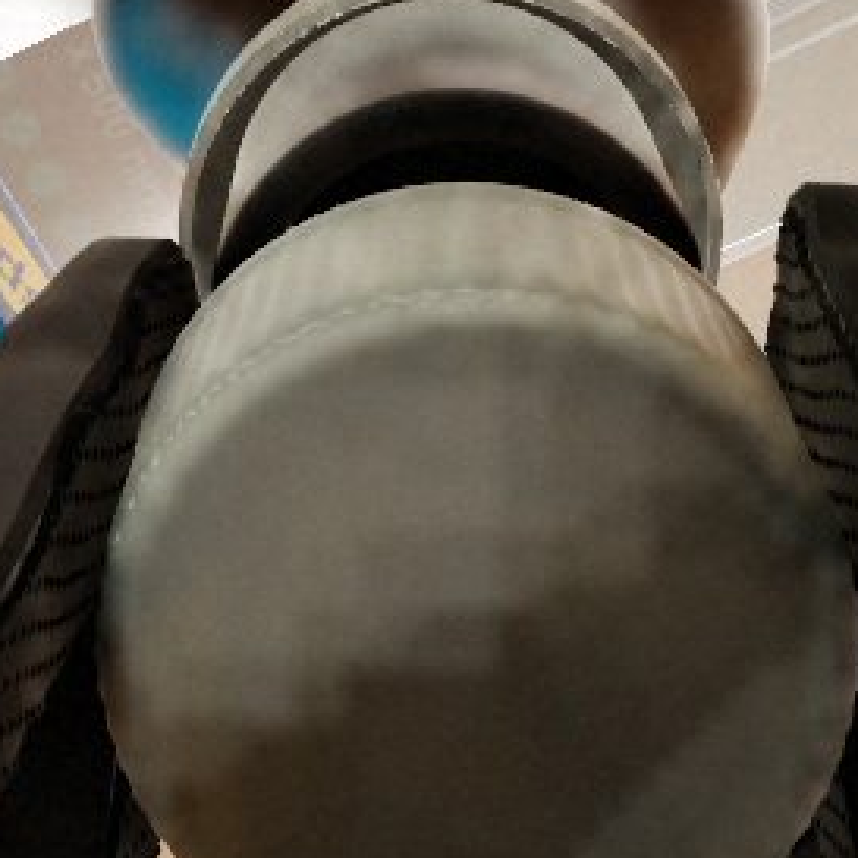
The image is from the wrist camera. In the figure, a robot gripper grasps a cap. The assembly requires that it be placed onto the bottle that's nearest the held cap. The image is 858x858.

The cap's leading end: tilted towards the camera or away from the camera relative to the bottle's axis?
Away
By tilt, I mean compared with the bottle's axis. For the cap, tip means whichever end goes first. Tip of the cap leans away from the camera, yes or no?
Yes
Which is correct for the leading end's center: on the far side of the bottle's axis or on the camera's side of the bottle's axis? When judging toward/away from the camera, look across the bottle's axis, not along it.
Far side
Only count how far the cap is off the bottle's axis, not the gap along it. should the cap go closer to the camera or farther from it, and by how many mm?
closer to the camera, 5 mm
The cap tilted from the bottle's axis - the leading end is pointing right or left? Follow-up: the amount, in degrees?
0.3° right
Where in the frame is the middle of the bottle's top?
(459, 333)
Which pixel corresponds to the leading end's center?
(465, 507)
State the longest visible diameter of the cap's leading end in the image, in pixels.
670
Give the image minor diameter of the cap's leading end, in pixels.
635
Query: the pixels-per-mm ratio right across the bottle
20.5
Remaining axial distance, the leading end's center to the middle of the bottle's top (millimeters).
7 mm
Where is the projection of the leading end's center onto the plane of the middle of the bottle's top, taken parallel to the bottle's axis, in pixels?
(459, 432)
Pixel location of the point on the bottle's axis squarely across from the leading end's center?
(465, 400)
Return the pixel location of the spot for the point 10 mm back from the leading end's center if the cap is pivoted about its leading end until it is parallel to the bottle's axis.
(476, 631)
